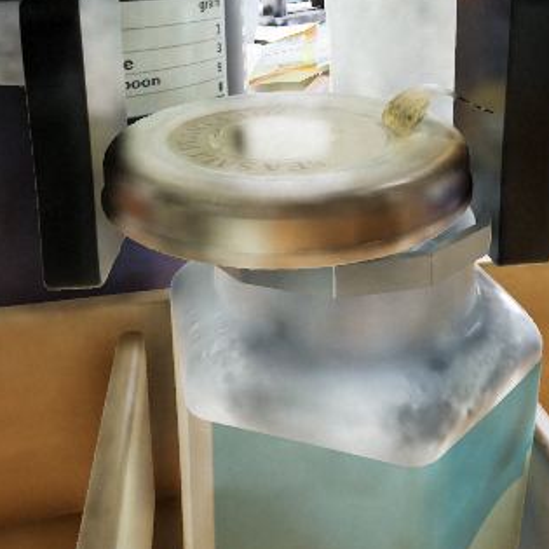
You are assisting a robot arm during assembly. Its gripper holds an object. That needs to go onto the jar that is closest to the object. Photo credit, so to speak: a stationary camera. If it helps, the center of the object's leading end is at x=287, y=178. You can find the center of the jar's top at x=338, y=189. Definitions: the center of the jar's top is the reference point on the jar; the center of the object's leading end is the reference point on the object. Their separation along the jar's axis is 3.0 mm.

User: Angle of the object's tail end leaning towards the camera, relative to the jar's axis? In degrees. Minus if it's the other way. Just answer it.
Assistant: 0

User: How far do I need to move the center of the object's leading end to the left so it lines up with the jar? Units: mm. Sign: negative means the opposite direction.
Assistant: -7

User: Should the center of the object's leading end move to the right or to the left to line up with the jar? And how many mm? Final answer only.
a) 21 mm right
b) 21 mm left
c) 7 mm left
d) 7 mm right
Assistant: d
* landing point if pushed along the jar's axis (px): x=288, y=199
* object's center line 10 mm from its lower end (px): x=286, y=109

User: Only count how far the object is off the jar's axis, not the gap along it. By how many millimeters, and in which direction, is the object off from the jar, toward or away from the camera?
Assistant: 3 mm toward the camera

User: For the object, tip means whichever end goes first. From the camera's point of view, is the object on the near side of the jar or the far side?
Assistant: The near side.

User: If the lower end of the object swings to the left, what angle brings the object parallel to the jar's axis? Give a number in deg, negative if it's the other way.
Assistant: 0
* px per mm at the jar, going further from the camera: 2.7
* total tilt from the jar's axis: 1 degree
